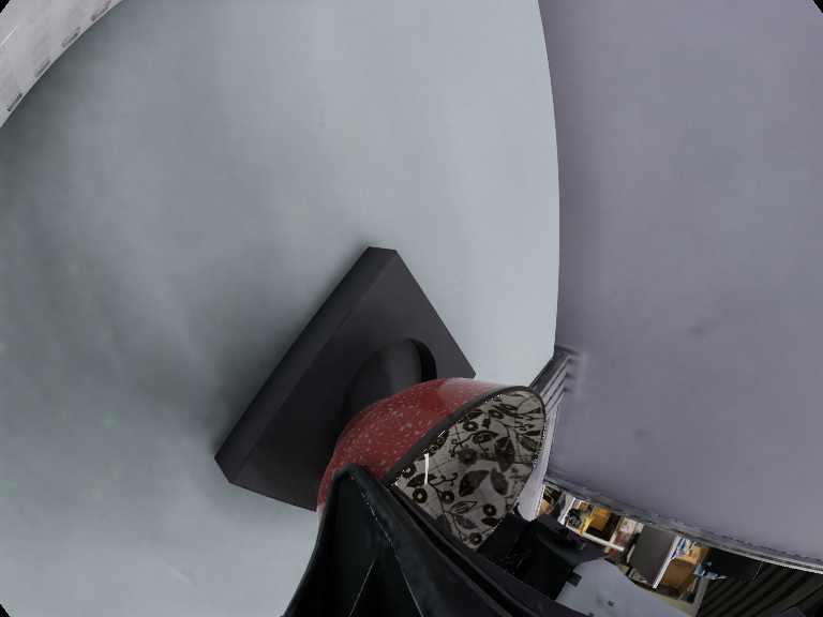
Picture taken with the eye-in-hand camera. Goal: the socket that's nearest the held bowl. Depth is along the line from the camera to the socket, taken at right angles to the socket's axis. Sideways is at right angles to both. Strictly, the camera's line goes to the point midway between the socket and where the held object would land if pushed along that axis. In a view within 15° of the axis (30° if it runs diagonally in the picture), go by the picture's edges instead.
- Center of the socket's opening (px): (393, 402)
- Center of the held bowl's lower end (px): (378, 442)
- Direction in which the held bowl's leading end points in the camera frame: [-0.64, -0.28, 0.71]
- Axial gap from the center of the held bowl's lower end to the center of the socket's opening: 10.6 mm
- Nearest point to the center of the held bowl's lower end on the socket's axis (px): (408, 410)
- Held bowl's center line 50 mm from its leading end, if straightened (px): (459, 490)
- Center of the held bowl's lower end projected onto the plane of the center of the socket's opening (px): (364, 433)
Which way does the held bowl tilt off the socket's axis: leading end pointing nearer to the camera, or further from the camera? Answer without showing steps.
Further
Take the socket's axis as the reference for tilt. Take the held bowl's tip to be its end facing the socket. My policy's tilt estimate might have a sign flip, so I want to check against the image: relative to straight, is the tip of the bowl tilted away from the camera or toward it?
The tip is tilted away from the camera.
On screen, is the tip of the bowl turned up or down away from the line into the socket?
up
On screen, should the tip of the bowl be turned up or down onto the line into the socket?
down
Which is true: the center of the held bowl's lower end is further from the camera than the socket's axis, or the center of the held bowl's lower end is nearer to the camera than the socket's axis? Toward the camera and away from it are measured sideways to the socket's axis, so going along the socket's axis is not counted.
Nearer
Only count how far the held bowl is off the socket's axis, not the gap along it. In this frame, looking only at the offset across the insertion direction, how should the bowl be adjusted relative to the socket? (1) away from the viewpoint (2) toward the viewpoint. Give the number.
1
